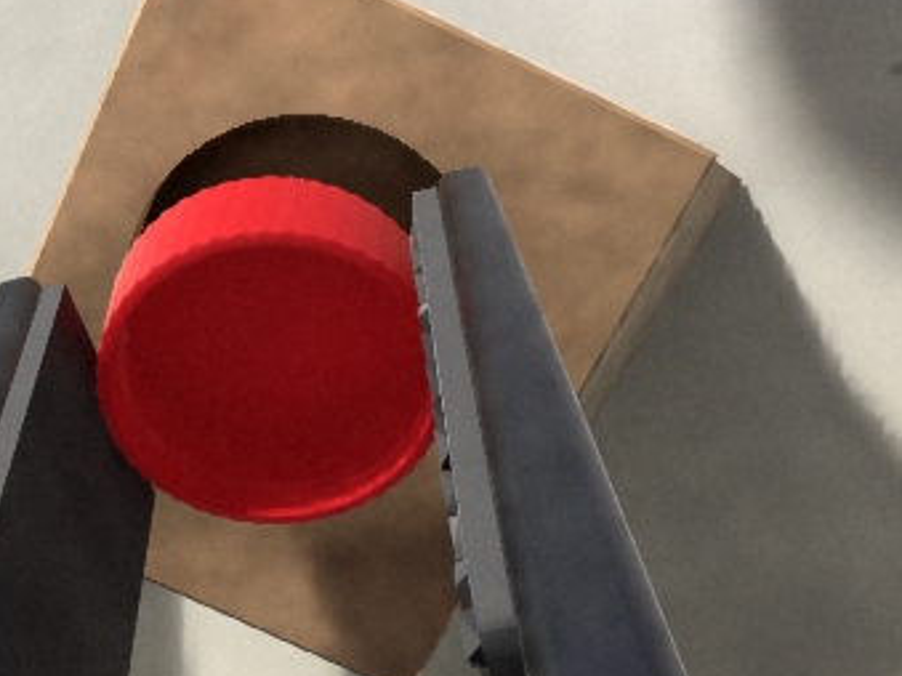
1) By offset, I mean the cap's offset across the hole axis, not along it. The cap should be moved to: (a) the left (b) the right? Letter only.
b
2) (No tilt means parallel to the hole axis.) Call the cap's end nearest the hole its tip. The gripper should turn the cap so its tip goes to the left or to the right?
So the tip goes to the right.
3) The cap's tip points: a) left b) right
a
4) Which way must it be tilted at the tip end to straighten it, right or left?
right
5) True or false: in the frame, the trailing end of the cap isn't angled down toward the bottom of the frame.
False
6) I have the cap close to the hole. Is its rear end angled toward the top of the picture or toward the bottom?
Bottom
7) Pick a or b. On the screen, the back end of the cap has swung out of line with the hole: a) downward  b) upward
a
